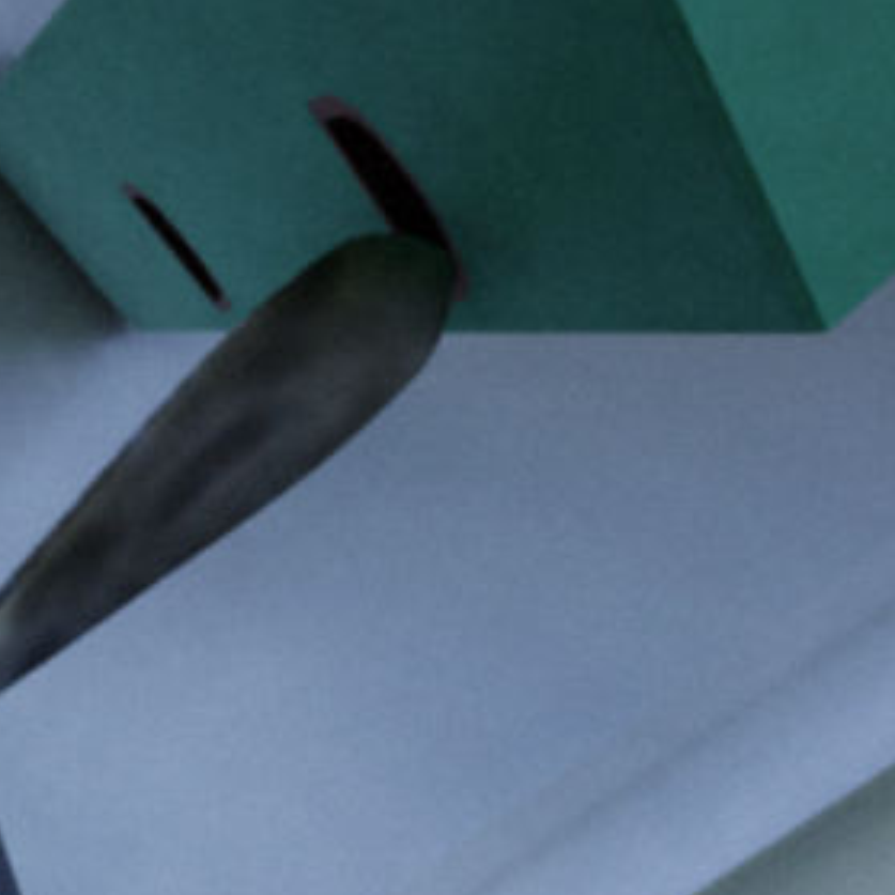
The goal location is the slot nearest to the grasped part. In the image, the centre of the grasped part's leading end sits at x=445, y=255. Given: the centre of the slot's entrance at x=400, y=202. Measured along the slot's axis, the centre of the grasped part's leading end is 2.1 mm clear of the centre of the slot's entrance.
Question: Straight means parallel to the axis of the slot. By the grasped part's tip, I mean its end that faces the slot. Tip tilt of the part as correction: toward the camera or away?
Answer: As correction, the tip should be tilted 4° away from the camera.
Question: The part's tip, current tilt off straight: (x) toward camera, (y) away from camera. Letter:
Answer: x
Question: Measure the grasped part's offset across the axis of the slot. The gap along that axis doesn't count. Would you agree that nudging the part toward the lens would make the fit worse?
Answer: Yes
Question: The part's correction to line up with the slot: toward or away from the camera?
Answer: Away
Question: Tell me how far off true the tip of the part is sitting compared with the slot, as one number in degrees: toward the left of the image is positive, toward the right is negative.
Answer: -5°
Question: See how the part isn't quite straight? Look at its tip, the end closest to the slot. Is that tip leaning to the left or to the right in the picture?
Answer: Right
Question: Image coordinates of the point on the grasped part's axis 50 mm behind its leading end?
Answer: x=103, y=554
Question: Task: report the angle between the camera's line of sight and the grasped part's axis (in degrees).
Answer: 67 degrees
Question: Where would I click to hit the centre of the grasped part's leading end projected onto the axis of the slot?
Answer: x=386, y=217
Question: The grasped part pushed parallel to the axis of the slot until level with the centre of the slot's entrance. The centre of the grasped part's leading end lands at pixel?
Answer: x=460, y=240
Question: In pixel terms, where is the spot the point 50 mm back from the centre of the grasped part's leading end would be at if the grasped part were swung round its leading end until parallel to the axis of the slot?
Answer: x=125, y=576
